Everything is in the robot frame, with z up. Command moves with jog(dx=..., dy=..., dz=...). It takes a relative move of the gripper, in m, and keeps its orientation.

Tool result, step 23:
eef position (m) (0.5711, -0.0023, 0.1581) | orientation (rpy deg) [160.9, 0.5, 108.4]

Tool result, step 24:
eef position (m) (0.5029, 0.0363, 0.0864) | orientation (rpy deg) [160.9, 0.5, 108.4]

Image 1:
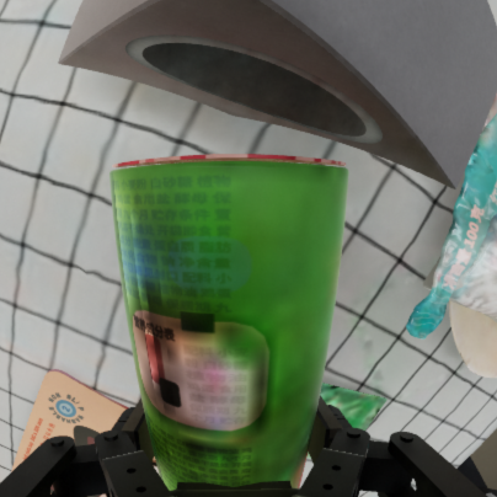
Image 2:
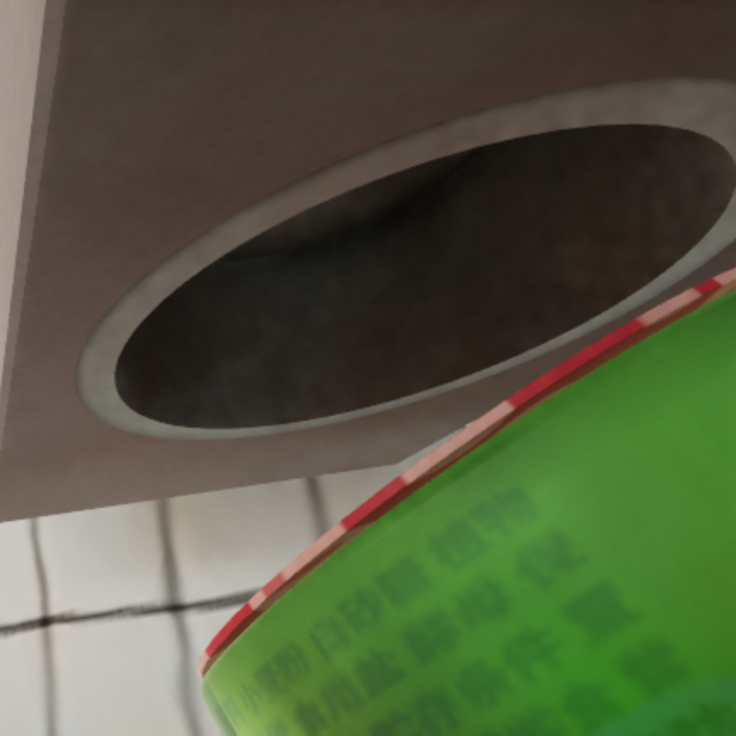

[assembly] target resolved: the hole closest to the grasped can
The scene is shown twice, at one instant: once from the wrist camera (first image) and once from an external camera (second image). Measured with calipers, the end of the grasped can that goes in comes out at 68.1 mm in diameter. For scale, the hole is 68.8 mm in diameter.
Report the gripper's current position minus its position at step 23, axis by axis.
(-0.0682, 0.0386, -0.0717)
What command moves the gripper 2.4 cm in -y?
jog(dx=0.0000, dy=-0.0240, dz=0.0000)
